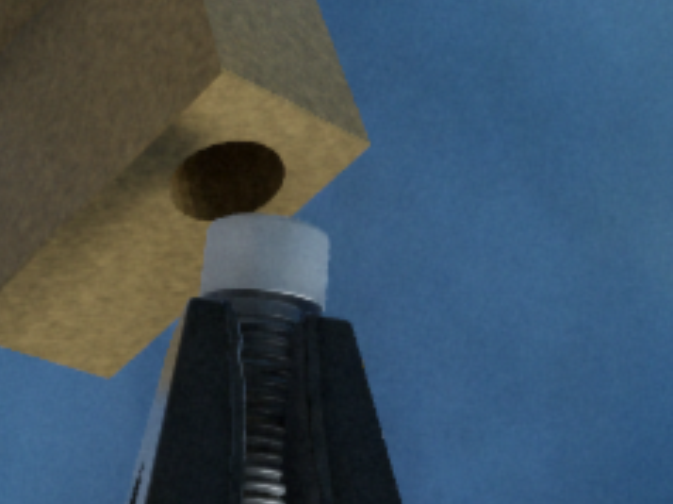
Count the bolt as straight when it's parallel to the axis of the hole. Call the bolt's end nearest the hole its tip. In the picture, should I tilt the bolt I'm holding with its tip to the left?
Yes
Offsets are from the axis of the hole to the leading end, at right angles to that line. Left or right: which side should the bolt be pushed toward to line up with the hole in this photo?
left
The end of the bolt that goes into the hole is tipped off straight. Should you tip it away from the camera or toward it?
away
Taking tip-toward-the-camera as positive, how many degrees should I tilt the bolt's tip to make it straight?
-20 degrees
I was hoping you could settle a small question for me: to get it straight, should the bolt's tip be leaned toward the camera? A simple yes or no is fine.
No
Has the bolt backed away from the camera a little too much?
No
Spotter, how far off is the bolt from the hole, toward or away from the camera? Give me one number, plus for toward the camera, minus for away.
+7 mm
